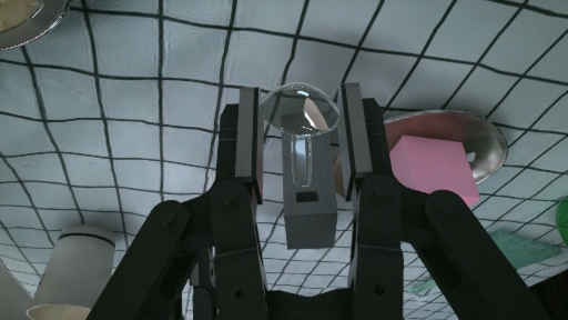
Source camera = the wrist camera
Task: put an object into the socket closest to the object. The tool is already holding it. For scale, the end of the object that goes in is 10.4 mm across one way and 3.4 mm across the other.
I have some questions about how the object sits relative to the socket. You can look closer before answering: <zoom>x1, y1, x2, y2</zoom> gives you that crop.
<zoom>210, 110, 330, 230</zoom>
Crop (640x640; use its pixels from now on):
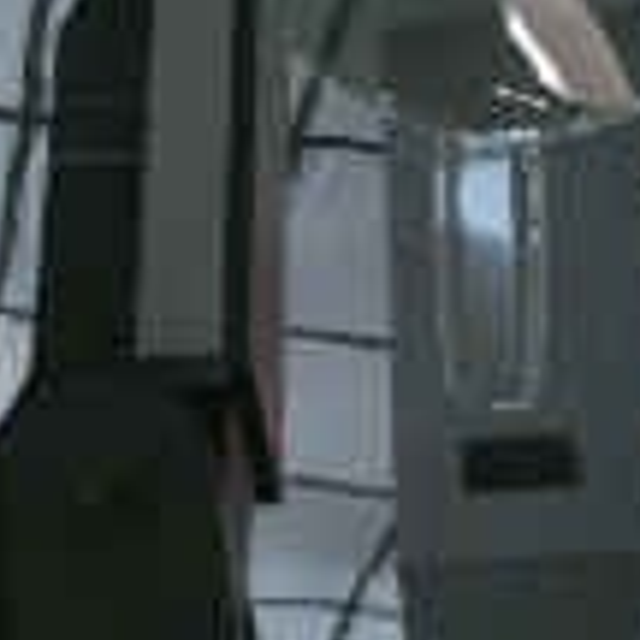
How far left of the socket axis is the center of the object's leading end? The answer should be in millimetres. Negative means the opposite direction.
2.7
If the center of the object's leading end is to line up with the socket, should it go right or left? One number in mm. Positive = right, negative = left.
2.7
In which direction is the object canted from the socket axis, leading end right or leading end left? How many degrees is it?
0°
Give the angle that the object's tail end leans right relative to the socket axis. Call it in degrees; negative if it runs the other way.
0
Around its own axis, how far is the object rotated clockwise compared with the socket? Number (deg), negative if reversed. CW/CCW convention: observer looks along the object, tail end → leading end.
9
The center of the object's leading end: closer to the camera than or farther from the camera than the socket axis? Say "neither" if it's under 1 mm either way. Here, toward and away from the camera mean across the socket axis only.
Farther
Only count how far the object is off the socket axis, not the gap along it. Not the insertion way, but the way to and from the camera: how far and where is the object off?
5.8 mm too far from the camera
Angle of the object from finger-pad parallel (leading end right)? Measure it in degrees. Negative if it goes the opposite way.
0
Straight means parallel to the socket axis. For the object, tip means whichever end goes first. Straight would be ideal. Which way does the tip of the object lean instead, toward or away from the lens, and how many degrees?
Away from the lens, 15°
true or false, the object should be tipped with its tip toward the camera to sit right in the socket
true
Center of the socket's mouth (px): (518, 462)
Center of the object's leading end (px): (494, 395)
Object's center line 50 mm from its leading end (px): (492, 252)
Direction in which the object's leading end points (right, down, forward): [0.04, 0.32, 0.95]
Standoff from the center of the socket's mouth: 5.5 mm
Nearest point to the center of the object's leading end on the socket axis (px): (518, 438)
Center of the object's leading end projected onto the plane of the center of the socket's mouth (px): (494, 419)
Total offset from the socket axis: 6.4 mm
